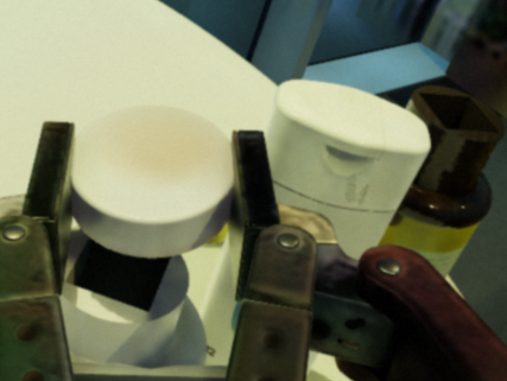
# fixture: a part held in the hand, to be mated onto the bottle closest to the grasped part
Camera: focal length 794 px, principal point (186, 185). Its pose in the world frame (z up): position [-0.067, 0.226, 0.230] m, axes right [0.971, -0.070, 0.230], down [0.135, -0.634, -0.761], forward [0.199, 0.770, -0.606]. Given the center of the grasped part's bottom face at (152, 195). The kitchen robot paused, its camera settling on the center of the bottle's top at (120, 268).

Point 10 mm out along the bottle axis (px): (127, 238)
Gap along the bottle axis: 1.69 cm

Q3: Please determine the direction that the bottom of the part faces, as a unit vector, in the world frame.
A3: [0.19, 0.11, -0.98]

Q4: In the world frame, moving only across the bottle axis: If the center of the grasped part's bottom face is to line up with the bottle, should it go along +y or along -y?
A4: -y

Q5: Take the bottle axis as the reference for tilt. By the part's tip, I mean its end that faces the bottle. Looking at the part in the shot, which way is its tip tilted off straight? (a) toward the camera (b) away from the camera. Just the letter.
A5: b

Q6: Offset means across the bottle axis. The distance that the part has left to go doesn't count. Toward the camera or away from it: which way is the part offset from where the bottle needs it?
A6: Away

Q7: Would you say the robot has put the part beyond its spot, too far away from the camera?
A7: Yes
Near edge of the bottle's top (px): (106, 320)
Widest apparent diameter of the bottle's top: 142 px
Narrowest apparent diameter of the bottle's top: 100 px

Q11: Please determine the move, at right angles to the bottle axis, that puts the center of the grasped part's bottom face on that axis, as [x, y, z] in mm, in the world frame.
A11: [-4.7, -8.9, 0.0]
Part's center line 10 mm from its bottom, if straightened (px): (160, 162)
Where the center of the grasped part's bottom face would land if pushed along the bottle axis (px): (138, 245)

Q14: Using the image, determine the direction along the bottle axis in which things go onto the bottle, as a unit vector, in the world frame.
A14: [0.00, 0.00, -1.00]

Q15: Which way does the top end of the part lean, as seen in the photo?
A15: Left

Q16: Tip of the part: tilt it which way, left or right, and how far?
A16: 10° to the left

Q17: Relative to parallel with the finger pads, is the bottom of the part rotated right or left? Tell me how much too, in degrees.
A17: 1° right
